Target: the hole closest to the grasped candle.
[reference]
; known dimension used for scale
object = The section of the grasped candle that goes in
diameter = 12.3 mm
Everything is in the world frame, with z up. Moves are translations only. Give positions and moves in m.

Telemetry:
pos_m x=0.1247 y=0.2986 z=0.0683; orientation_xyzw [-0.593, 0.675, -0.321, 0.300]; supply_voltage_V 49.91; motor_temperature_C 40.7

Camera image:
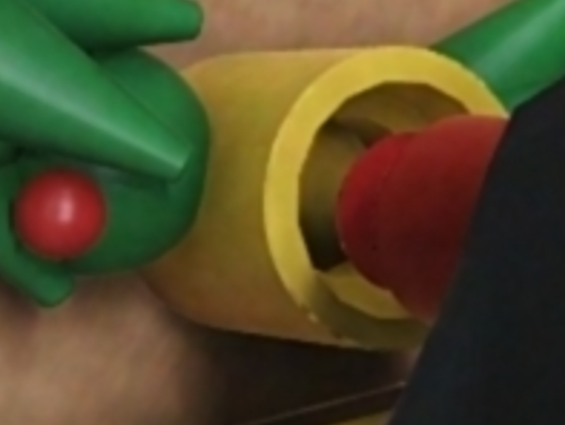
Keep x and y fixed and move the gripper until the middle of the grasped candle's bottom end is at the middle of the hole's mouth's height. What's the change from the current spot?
x=0.0000 y=0.0000 z=-0.0043
